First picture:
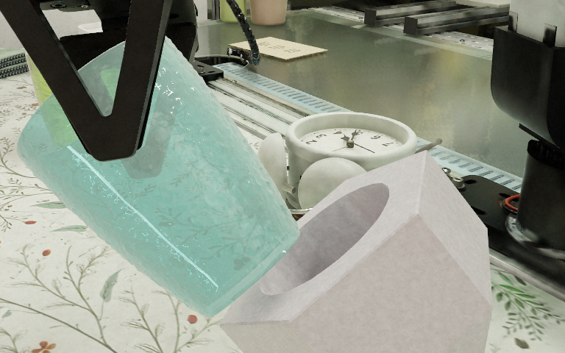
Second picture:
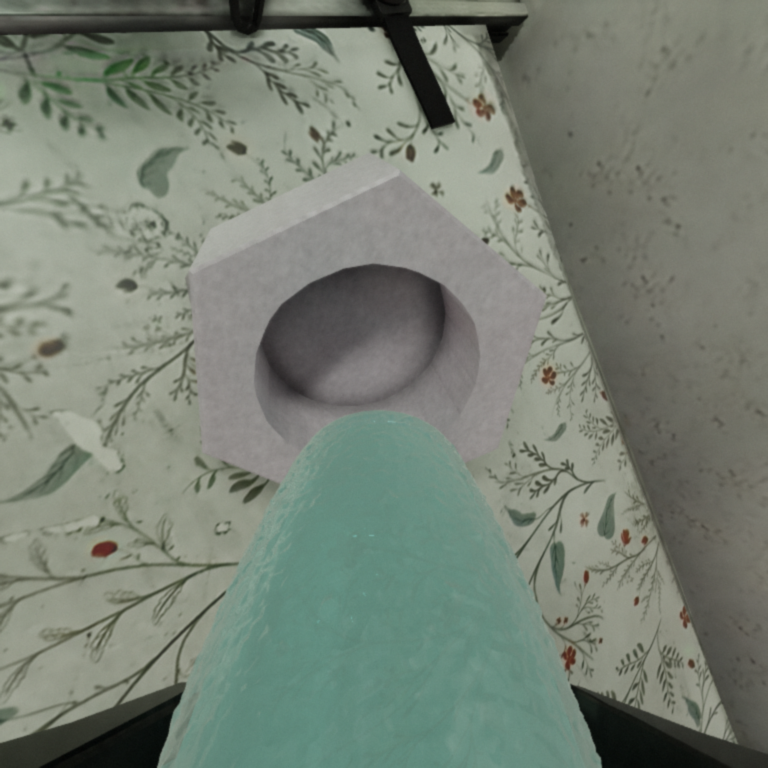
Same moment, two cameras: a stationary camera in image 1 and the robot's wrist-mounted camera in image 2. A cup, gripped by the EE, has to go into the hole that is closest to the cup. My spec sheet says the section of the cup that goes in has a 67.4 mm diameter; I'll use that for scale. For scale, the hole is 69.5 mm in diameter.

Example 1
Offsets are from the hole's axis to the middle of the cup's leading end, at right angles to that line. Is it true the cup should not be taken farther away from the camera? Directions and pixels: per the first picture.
No
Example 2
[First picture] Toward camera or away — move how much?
3.8 mm away from the camera.
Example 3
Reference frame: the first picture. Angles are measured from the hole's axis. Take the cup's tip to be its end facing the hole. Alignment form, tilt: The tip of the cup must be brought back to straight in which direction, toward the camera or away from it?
The tip must be brought back 10° away from the camera.
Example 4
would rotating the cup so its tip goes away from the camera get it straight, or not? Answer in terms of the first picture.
yes
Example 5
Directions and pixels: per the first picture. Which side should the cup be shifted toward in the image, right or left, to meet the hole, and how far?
Right, 32.4 mm
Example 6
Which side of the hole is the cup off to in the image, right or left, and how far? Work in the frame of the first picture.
Left, 32.4 mm
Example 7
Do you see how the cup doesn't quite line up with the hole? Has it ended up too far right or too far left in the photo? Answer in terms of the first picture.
It's ended up too far left.
